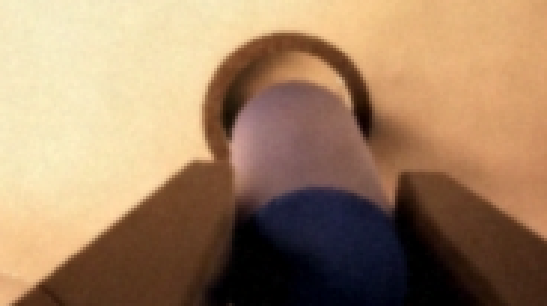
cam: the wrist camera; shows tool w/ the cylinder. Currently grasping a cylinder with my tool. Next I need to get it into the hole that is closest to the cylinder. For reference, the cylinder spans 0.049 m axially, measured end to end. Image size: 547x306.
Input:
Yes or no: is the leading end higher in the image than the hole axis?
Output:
No
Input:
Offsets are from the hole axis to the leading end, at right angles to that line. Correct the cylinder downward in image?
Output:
No
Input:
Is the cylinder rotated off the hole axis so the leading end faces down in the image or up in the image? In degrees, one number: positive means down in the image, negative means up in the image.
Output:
-6
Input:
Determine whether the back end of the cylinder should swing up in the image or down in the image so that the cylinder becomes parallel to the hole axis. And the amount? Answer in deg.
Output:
Up, 6°
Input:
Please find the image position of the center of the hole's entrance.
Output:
(286, 116)
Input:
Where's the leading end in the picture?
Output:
(295, 142)
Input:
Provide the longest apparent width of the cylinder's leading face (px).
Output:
128 px
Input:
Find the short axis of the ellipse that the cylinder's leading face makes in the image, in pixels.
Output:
122 px
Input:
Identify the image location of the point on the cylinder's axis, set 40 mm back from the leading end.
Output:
(314, 244)
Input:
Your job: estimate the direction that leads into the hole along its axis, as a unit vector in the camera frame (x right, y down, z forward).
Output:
[0.01, -0.14, 0.99]
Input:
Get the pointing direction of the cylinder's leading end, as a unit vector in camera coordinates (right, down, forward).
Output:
[0.03, -0.24, 0.97]
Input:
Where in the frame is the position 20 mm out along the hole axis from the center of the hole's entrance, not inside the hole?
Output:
(297, 135)
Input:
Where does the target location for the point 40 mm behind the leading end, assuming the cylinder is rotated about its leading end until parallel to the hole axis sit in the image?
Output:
(325, 199)
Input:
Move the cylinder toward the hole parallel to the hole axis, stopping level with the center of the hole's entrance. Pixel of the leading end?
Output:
(291, 135)
